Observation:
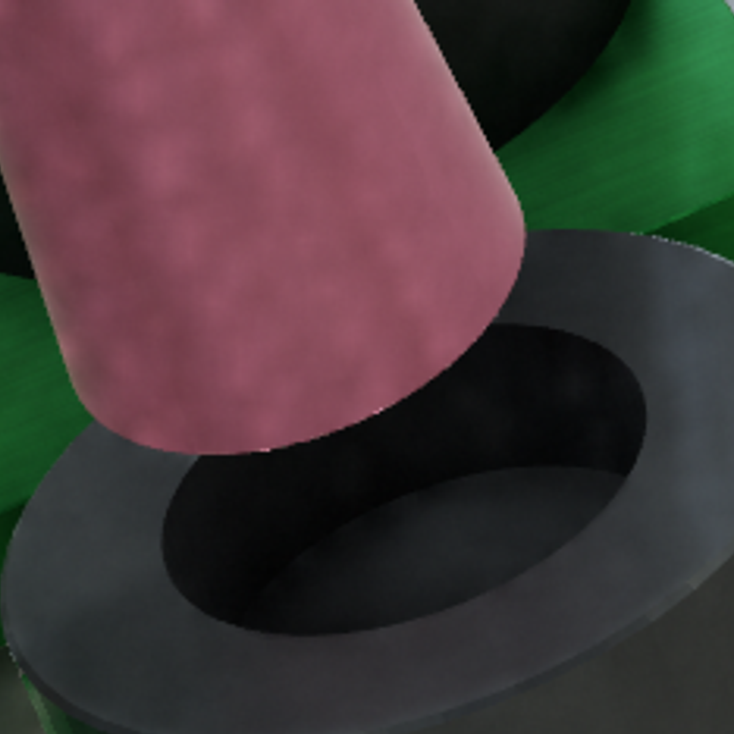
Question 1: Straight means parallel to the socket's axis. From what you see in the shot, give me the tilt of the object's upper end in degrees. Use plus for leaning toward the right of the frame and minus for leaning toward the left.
-1.6°
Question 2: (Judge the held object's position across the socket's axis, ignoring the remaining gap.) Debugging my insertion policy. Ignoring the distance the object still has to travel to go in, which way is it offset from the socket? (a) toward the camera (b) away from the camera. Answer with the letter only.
b
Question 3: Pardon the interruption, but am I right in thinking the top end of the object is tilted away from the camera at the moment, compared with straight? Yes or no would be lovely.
No
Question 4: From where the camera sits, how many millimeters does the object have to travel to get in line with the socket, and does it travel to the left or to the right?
3.0 mm, to the right
